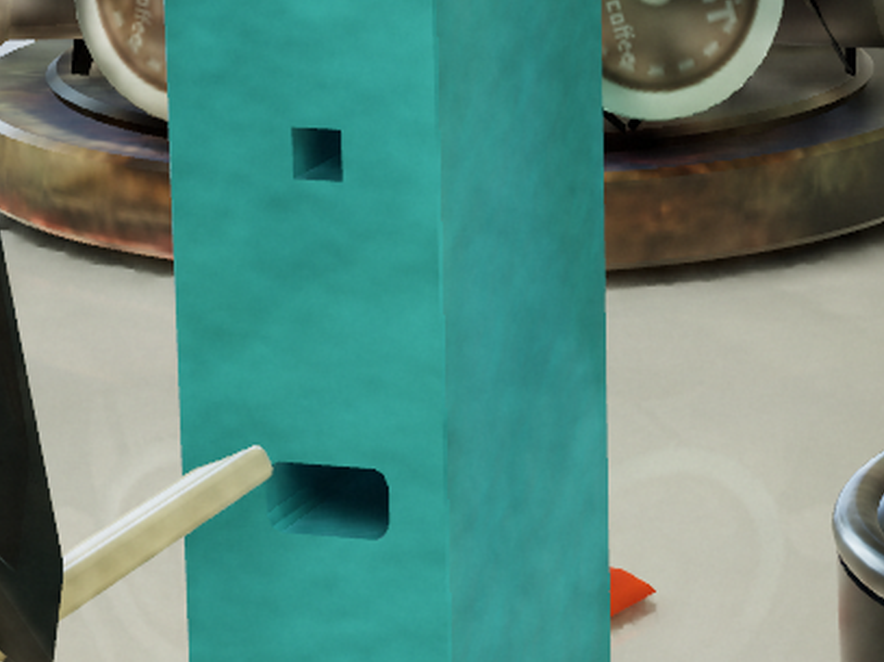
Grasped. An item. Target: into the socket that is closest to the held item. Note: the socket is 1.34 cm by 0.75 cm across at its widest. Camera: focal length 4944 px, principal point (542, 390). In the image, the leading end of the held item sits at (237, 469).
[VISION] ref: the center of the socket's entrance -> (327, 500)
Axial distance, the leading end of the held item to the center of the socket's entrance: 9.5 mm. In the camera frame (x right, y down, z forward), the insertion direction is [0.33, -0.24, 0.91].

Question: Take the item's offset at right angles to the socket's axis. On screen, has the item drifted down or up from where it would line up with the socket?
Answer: Up
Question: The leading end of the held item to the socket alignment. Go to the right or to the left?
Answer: Right
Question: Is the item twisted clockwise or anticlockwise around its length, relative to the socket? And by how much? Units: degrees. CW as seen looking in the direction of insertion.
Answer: Anticlockwise, 24°
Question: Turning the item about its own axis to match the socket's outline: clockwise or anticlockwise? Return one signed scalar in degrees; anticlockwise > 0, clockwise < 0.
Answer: -24
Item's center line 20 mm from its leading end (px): (157, 523)
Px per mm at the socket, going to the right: 9.3
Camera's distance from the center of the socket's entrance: 49.9 cm
